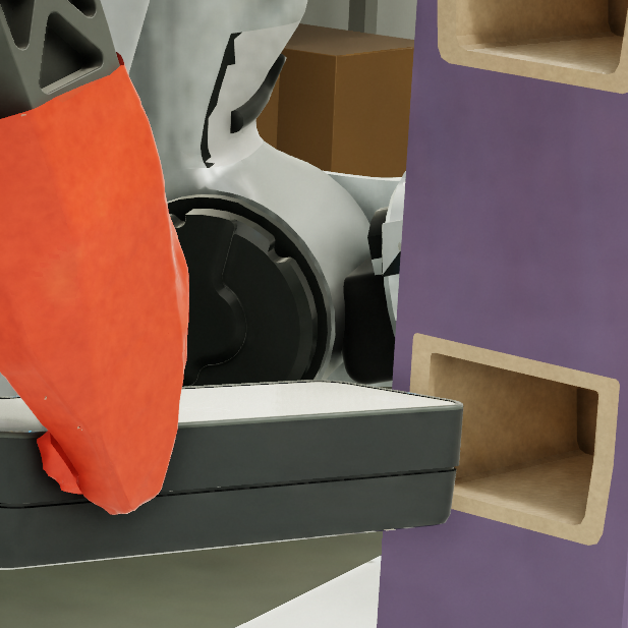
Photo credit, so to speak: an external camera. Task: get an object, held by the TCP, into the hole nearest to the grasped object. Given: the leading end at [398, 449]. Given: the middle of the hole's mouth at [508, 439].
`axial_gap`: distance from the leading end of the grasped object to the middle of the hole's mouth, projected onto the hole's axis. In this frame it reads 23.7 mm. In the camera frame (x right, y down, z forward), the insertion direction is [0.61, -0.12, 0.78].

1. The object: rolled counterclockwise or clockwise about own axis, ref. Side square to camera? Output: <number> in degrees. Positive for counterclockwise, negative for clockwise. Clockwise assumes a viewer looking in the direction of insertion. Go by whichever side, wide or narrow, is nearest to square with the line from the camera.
-11
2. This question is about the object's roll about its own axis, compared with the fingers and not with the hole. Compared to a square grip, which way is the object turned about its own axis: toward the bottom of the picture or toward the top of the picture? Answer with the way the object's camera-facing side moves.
Down
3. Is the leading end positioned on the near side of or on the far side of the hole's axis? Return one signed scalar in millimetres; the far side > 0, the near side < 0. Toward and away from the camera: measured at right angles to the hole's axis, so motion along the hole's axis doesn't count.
0
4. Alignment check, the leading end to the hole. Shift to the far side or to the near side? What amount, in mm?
0 mm
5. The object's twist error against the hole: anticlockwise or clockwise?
The twist error is anticlockwise.
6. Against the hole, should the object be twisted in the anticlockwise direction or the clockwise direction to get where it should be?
clockwise
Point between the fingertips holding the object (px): [40, 510]
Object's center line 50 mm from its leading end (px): [147, 469]
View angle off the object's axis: 41°
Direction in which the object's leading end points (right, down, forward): [0.63, -0.02, 0.78]
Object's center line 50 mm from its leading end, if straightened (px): [152, 504]
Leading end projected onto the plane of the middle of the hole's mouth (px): [503, 426]
